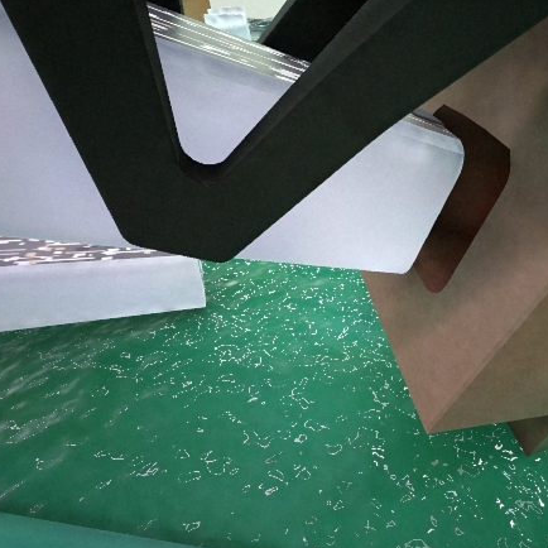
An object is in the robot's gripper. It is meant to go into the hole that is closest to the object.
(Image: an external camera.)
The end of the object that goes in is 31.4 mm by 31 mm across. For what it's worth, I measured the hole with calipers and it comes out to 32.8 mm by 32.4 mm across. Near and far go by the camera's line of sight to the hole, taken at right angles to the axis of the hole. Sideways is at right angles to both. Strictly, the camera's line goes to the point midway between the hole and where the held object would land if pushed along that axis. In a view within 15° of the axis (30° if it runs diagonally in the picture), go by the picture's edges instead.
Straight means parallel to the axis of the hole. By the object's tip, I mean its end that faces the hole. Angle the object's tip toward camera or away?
toward

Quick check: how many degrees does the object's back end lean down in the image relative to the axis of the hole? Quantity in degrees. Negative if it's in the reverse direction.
-1

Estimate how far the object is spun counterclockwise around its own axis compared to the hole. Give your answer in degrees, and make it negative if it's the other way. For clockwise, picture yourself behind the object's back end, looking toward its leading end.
0

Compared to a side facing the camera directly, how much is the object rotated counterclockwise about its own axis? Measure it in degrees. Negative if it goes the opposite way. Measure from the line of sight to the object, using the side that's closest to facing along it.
-20

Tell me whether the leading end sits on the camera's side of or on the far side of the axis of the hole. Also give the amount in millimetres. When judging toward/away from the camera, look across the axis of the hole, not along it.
Far side, 6.8 mm

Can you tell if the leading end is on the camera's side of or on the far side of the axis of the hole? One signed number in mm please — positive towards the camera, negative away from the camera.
-6.8
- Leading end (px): (405, 187)
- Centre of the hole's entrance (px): (436, 198)
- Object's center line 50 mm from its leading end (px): (145, 127)
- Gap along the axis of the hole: 4.5 mm
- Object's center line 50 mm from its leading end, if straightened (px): (147, 133)
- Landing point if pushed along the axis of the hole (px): (421, 191)
